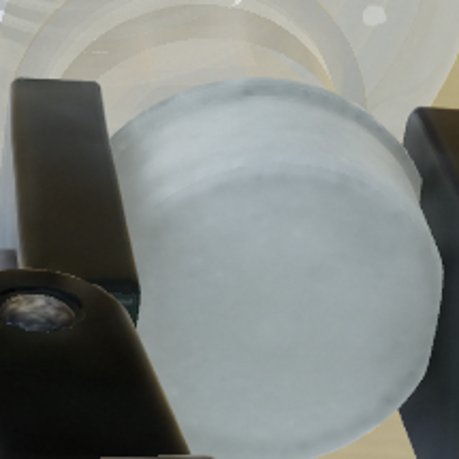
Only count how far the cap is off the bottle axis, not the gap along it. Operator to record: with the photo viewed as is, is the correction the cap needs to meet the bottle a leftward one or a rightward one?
Leftward

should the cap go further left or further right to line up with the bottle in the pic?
further left

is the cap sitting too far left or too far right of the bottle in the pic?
too far right

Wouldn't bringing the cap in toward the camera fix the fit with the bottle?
Yes

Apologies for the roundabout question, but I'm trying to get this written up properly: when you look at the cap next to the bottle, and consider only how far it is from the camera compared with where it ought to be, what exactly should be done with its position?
Move it closer to the camera

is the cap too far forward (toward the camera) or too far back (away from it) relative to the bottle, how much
too far back, 3.0 mm
